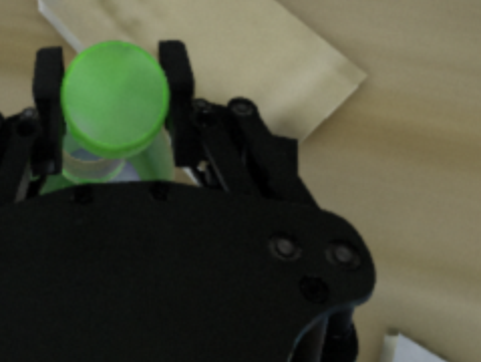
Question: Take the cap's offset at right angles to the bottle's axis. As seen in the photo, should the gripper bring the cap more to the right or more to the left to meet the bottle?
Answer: It should bring it more to the left.
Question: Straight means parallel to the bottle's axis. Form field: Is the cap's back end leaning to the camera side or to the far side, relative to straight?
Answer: The back end leans 8° to the camera side.
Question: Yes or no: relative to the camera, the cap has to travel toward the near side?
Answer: Yes
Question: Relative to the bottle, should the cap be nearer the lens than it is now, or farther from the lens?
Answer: Nearer
